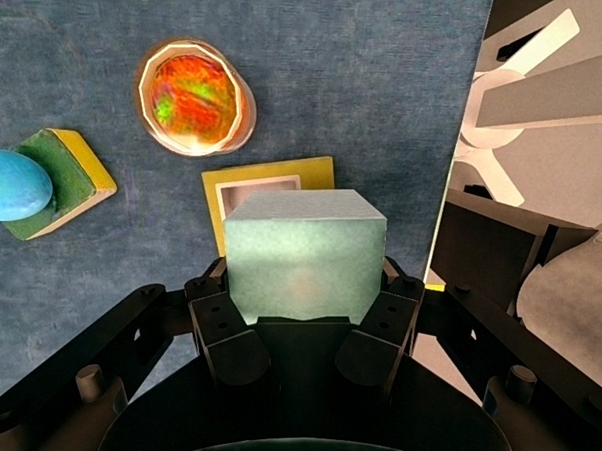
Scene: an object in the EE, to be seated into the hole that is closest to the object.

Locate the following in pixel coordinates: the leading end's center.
(303, 238)
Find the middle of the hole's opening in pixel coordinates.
(263, 221)
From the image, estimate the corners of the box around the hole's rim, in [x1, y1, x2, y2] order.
[219, 179, 303, 258]
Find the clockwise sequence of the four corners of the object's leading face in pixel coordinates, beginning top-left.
(250, 190), (354, 189), (349, 282), (257, 283)
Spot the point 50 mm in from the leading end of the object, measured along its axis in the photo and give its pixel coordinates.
(303, 270)
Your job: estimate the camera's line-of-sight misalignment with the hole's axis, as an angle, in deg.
18 deg
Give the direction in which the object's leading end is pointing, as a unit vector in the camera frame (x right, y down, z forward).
[0.01, -0.29, 0.96]
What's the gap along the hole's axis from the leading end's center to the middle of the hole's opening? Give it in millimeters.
Unclear from this far: about 62 to 89 mm. A closer look would help.
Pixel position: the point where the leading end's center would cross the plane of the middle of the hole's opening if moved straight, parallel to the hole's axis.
(302, 214)
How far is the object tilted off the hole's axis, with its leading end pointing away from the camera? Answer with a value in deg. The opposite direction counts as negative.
0
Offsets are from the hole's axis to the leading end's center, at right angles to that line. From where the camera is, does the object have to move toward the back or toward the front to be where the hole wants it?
back
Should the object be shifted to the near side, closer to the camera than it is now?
No
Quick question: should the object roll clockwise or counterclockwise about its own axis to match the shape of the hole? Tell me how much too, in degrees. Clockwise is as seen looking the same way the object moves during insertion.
counterclockwise, 5 deg
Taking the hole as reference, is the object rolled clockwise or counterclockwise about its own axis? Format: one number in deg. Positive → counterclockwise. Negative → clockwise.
-5
